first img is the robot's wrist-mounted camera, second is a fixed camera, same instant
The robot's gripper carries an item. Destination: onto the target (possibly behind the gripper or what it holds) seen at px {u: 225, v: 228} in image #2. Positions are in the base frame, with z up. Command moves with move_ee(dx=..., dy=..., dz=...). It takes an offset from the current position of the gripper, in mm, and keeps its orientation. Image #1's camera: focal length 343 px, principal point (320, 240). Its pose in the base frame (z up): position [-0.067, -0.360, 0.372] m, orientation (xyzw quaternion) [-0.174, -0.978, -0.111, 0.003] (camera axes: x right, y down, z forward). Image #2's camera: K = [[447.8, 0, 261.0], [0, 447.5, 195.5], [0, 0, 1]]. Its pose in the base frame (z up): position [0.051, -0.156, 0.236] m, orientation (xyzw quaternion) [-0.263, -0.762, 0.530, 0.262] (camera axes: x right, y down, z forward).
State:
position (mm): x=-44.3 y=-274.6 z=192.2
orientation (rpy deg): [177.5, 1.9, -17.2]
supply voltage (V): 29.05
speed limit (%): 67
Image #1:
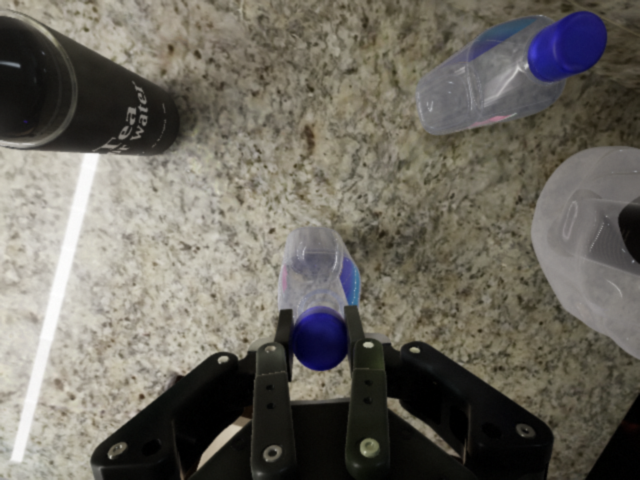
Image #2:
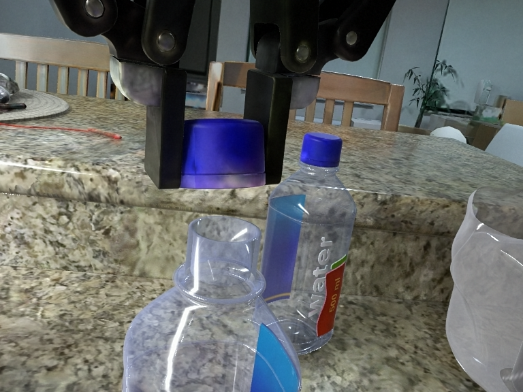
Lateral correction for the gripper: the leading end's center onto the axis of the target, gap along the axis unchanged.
move_ee(dx=-1.7, dy=3.3, dz=0.0)
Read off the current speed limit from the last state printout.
67%
